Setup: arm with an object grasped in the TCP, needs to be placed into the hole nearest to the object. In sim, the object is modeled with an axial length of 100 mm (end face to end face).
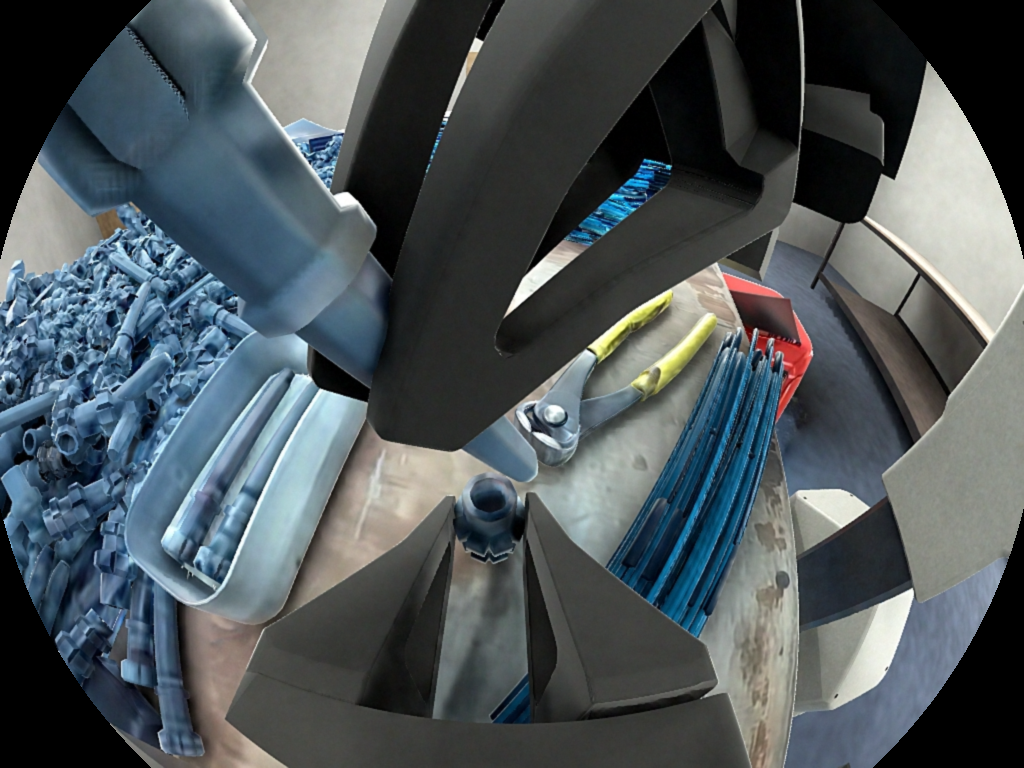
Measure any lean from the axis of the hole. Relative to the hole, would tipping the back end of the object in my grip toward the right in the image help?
Yes
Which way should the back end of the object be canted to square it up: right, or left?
It should be canted right.
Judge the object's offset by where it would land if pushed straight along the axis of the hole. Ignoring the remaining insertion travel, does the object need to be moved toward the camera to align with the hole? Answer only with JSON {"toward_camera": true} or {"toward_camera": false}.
{"toward_camera": true}
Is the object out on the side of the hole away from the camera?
Yes
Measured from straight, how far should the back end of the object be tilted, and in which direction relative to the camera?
18°, away from the camera
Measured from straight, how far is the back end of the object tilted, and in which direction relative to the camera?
18°, toward the camera
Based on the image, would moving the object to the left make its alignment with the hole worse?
No
